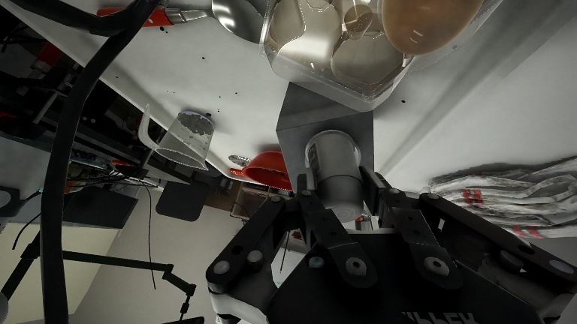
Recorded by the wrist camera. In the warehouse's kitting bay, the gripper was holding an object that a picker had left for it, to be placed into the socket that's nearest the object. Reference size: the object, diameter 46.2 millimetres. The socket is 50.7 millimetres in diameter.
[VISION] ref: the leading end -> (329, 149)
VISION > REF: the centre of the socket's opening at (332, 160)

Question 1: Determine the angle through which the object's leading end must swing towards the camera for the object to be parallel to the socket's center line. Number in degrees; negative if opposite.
-10
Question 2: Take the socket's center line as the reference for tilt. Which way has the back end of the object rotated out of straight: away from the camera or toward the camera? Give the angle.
Away from the camera, 10°
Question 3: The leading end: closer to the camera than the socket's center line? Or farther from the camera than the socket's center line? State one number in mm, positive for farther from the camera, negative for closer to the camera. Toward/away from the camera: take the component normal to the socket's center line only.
-15
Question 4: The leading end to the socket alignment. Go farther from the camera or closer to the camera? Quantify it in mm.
farther, 15 mm
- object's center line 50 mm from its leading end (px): (338, 190)
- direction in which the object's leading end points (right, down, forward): [0.01, -0.67, 0.74]
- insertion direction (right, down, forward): [0.04, -0.52, 0.85]
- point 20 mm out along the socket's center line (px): (335, 171)
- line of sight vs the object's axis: 40°
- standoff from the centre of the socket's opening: 5 mm
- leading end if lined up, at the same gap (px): (333, 162)
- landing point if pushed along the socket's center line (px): (328, 147)
